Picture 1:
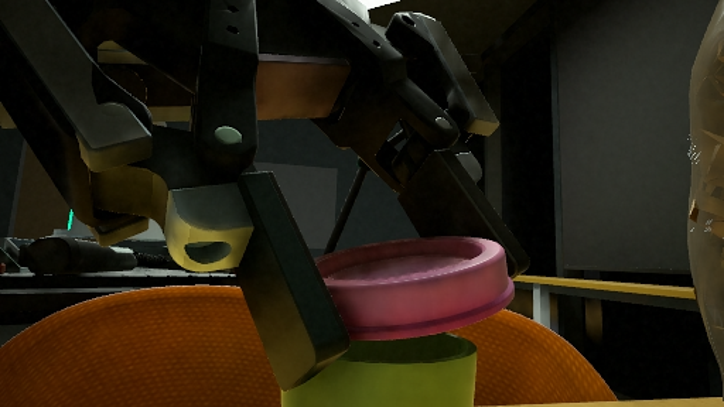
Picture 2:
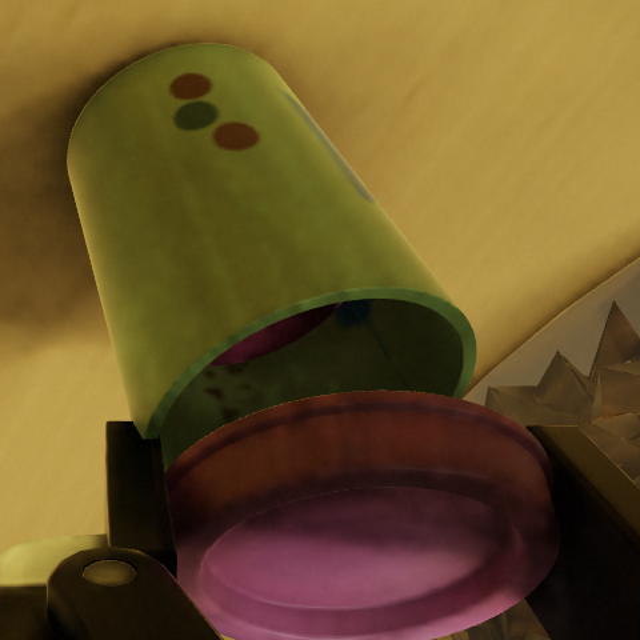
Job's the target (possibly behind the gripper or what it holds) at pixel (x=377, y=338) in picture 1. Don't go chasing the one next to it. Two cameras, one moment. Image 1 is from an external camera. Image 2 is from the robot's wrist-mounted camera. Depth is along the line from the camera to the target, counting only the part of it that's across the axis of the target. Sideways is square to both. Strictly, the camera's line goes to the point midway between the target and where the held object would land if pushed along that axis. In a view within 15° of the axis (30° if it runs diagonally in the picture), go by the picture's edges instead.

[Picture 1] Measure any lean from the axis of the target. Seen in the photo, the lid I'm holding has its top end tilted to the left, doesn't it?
Yes
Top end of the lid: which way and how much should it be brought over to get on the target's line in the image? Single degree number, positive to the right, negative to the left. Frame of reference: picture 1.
9°
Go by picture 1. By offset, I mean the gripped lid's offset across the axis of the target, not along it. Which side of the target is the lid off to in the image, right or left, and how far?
Right, 5 mm
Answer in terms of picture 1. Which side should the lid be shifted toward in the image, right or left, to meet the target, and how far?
Left, 5 mm
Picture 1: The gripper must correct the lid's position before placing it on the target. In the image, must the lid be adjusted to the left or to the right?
To the left
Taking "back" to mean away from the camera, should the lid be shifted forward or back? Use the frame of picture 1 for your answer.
back
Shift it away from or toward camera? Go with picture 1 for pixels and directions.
Away
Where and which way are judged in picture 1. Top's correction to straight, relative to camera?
12° away from the camera.
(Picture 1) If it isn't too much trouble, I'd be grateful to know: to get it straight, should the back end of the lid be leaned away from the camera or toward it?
Away
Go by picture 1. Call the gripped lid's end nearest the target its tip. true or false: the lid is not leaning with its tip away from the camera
false
